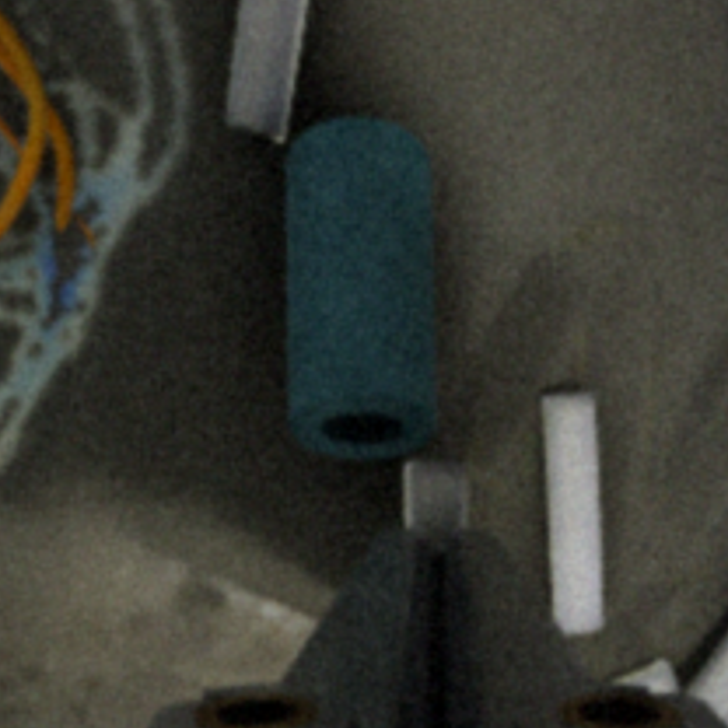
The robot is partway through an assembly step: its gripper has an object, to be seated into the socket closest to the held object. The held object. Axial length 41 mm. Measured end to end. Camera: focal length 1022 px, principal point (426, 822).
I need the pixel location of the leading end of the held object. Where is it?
(435, 460)
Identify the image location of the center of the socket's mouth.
(363, 429)
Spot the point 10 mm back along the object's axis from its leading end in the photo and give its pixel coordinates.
(436, 542)
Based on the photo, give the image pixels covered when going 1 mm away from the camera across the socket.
3.6
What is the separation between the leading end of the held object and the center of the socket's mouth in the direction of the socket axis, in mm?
3.5 mm
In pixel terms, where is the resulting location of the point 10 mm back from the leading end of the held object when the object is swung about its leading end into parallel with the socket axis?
(437, 538)
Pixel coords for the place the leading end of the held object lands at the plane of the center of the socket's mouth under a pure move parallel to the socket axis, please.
(435, 433)
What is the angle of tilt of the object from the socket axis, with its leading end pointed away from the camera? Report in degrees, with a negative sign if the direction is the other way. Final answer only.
-20
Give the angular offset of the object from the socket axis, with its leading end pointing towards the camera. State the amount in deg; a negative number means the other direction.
20
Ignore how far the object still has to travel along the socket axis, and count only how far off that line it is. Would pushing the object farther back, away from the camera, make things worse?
Yes
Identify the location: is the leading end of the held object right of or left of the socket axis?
Right
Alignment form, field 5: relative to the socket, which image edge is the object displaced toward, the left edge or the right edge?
Right edge
